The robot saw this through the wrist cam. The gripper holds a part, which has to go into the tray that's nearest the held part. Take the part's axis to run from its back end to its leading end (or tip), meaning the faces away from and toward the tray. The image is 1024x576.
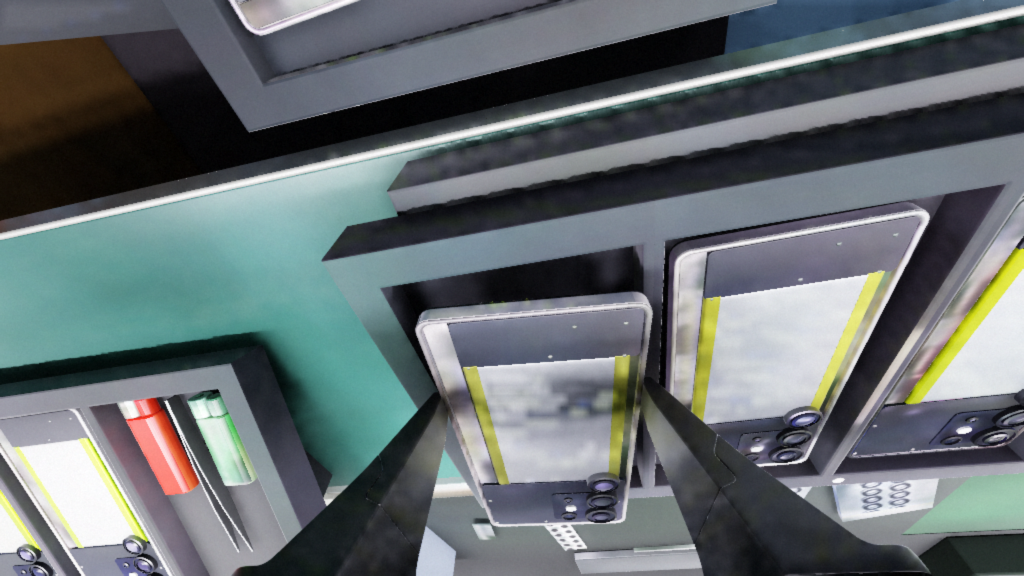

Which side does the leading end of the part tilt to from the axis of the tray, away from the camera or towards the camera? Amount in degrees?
Away, 1 deg
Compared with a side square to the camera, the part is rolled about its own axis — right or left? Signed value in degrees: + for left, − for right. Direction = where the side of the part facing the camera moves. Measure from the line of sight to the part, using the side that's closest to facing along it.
2
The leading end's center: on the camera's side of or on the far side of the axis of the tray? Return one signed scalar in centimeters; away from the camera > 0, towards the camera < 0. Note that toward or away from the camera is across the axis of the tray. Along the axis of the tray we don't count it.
0.38
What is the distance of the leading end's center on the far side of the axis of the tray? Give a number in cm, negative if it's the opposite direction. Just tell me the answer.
0.38
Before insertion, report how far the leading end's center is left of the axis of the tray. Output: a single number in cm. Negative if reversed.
0.01
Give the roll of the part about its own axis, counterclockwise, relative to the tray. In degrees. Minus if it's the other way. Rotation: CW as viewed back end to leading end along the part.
-5
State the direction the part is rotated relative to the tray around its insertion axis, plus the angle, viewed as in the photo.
clockwise, 5°
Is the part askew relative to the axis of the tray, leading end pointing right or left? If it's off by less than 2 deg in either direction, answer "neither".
neither
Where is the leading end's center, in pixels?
[546, 437]
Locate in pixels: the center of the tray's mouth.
[545, 414]
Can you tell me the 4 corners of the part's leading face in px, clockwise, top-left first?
[416, 307], [647, 287], [621, 511], [494, 515]
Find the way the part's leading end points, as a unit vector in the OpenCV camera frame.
[0.02, -0.60, 0.80]
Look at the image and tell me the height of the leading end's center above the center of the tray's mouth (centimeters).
0.97 cm
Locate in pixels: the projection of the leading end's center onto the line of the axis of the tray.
[546, 433]
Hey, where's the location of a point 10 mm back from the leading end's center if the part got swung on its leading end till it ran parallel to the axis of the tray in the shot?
[548, 458]
